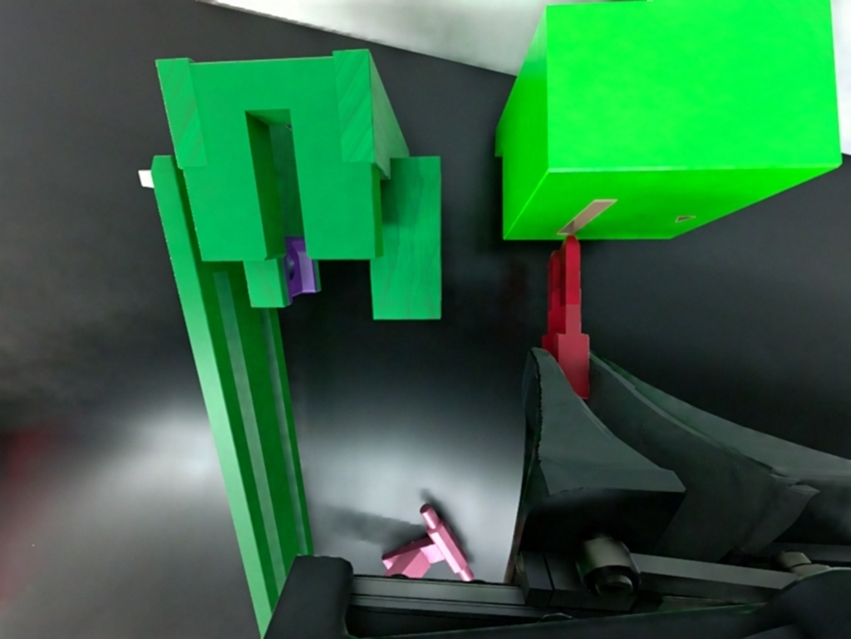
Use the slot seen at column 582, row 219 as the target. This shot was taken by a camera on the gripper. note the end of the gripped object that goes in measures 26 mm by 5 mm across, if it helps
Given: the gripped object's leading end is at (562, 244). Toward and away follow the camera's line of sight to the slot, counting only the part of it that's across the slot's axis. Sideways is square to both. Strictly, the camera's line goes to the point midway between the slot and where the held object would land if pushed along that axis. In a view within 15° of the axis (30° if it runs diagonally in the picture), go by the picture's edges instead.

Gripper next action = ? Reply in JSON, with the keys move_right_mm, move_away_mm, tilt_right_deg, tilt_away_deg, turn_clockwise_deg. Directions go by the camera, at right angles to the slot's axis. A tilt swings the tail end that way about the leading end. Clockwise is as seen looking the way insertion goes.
{"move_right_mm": 6.9, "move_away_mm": -17.1, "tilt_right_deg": 0, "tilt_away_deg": 1, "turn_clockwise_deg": 7}
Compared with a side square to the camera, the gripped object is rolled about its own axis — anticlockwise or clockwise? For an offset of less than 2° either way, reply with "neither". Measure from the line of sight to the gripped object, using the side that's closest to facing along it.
clockwise
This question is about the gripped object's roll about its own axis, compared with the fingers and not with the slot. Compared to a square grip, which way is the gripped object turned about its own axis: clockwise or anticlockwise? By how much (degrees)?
anticlockwise, 6.2°
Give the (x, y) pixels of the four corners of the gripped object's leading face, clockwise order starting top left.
(566, 234), (576, 233), (558, 253), (550, 253)
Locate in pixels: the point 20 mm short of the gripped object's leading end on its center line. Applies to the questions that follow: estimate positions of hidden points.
(562, 294)
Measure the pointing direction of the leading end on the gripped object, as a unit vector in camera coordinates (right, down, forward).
[0.02, -1.00, 0.07]
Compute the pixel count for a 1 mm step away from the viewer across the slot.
1.0
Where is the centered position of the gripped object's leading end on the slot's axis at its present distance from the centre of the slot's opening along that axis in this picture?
(582, 228)
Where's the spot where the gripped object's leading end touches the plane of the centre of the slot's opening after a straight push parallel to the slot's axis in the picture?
(561, 237)
